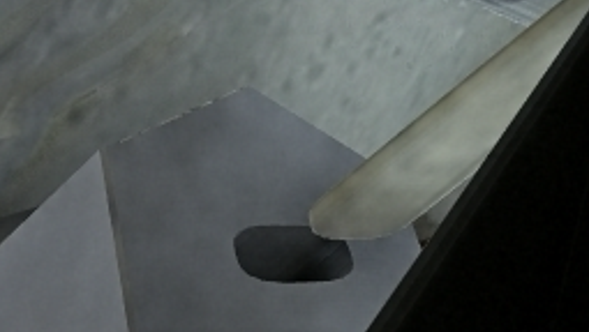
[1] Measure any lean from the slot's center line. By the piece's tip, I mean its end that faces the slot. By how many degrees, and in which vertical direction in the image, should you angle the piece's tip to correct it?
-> 2° down
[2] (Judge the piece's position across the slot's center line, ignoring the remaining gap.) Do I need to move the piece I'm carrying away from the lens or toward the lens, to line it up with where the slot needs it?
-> I need to move it toward the lens.
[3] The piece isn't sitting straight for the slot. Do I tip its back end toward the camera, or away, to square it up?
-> Away
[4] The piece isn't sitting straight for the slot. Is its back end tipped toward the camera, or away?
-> Toward
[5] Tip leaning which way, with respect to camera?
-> Away from the camera.
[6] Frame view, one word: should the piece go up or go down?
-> up
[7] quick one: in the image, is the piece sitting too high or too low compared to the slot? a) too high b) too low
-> b
